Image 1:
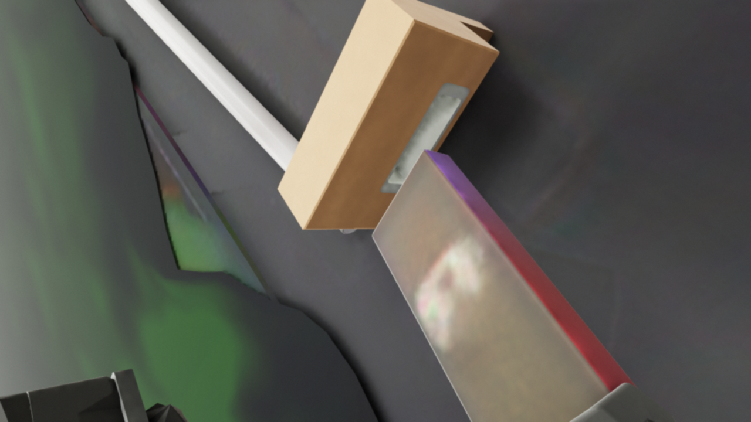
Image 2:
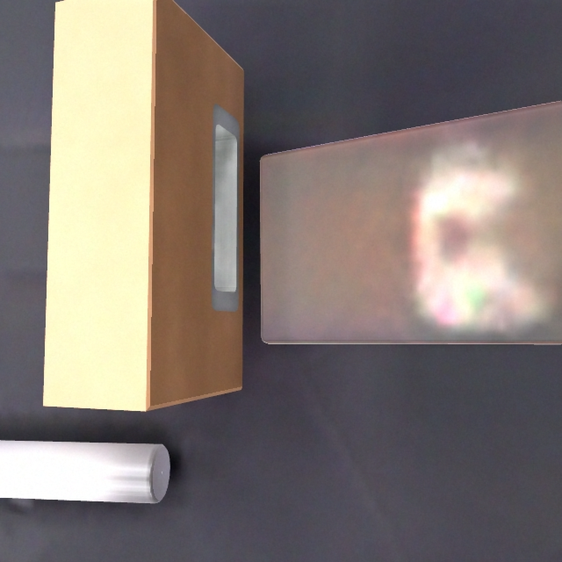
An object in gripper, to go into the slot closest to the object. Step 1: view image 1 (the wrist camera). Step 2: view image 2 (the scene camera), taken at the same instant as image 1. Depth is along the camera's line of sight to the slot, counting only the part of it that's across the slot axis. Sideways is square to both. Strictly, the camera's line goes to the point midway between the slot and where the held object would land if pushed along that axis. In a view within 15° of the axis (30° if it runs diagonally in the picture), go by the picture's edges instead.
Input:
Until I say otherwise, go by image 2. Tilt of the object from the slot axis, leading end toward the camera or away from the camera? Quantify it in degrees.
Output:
away, 10°

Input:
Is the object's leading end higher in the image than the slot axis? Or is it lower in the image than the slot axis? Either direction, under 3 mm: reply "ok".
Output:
lower

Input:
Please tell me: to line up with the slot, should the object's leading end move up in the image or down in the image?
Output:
up

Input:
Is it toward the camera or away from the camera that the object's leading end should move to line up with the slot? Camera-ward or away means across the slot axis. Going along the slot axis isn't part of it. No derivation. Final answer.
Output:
away

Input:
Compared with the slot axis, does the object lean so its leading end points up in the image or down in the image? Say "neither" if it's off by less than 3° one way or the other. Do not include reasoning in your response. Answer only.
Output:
neither

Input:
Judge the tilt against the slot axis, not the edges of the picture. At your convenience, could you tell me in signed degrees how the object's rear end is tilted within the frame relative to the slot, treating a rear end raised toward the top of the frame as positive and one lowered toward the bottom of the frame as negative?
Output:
+2°
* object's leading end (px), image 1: (408, 195)
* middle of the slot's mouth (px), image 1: (423, 142)
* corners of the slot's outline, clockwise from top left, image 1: (440, 93), (462, 99), (409, 184), (386, 183)
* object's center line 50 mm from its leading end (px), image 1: (459, 274)
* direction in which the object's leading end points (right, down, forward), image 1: [-0.36, -0.64, 0.68]
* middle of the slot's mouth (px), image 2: (226, 210)
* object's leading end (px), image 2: (271, 250)
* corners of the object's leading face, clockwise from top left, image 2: (257, 154), (284, 167), (285, 341), (257, 342)
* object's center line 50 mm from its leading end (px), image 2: (450, 235)
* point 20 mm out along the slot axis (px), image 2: (285, 205)
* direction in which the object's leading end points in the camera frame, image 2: [-0.86, 0.05, 0.51]
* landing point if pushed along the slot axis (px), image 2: (201, 254)
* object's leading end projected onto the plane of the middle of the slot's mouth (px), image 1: (383, 166)

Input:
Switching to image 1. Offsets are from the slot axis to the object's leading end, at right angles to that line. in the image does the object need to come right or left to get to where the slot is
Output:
right

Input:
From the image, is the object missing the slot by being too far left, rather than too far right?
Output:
Yes

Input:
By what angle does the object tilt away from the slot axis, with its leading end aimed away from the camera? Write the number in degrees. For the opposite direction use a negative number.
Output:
9
